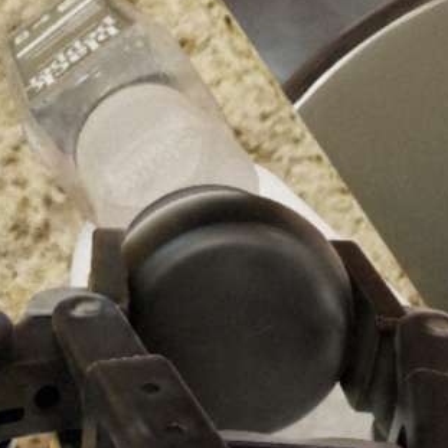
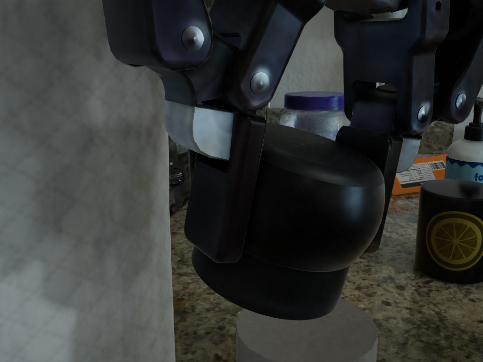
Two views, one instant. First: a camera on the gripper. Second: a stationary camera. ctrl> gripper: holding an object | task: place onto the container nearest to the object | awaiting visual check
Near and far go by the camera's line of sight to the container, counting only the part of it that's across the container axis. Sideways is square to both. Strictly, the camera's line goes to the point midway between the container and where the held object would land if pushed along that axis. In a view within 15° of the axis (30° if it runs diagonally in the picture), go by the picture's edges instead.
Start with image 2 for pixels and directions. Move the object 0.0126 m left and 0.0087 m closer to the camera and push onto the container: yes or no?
No. That move goes the wrong way. Swing the object's rear end 17° left and 2° farther from the camera, pivoting on its leading end. Shift the object 0.0126 m right and 0.0087 m closer to the camera. Then slide it straight on.

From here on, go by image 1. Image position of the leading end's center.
(206, 277)

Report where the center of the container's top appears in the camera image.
(181, 205)

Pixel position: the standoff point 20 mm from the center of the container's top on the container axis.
(205, 239)

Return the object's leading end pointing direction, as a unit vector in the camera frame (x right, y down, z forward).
[0.06, -0.26, 0.96]

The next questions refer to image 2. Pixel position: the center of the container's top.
(305, 324)

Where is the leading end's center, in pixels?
(265, 272)

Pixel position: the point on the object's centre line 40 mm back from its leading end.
(304, 154)

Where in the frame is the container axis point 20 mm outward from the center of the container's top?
(307, 262)

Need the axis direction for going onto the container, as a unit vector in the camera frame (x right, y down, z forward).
[0.01, 0.97, 0.26]

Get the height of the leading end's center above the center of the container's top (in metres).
0.0123 m

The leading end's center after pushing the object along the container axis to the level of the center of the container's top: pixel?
(265, 307)

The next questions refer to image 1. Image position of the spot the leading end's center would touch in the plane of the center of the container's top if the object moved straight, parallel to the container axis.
(192, 255)
